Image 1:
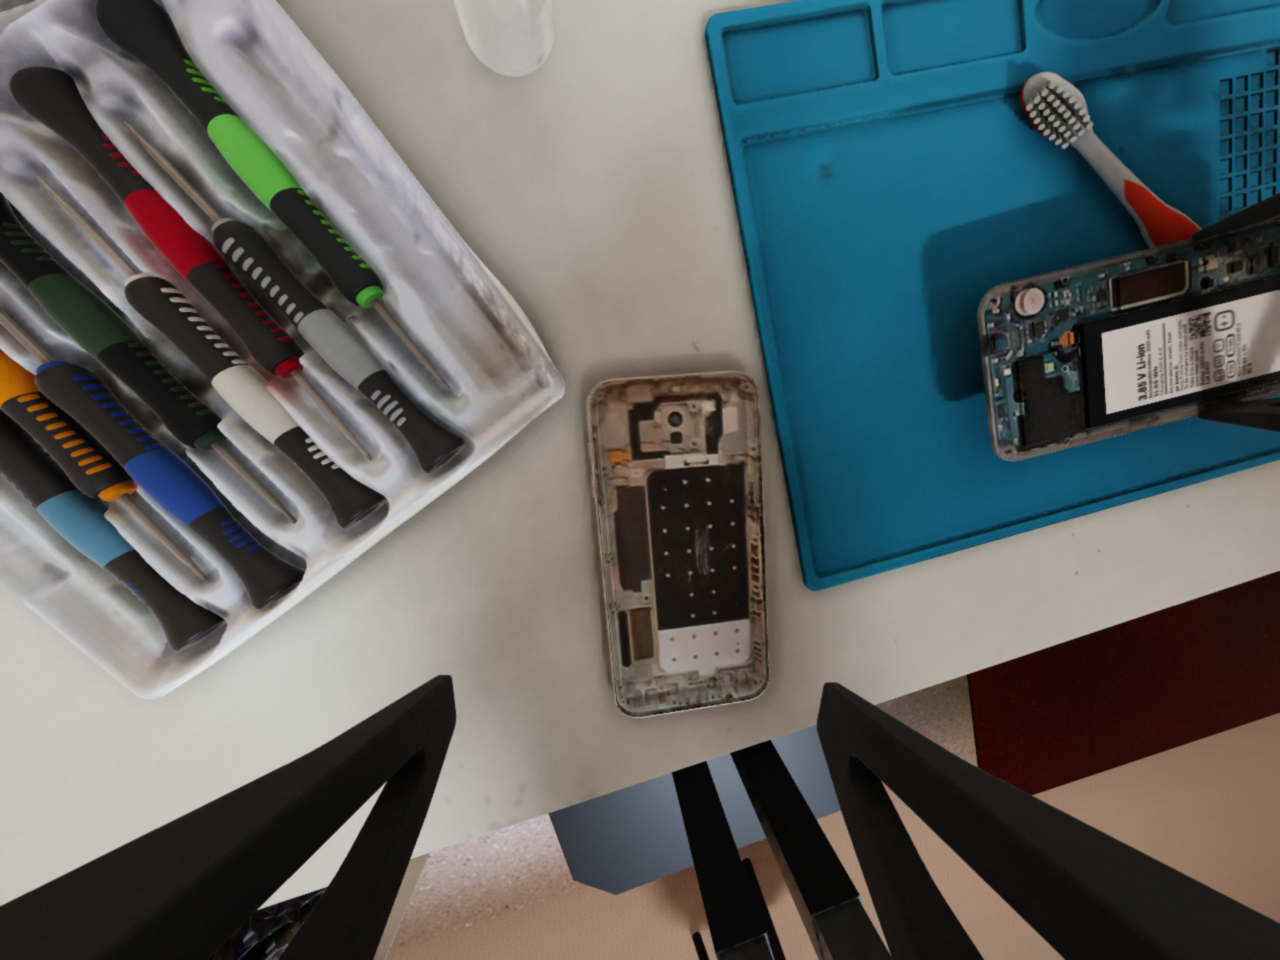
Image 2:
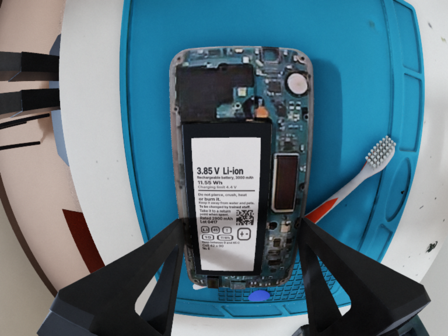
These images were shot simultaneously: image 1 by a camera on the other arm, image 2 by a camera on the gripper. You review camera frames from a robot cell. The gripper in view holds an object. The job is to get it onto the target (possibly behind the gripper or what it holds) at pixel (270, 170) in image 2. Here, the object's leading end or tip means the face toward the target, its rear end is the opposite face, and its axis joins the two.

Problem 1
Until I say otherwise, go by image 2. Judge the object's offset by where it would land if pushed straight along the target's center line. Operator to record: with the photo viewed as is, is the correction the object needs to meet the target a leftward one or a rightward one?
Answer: Rightward
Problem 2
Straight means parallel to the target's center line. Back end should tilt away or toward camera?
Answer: away
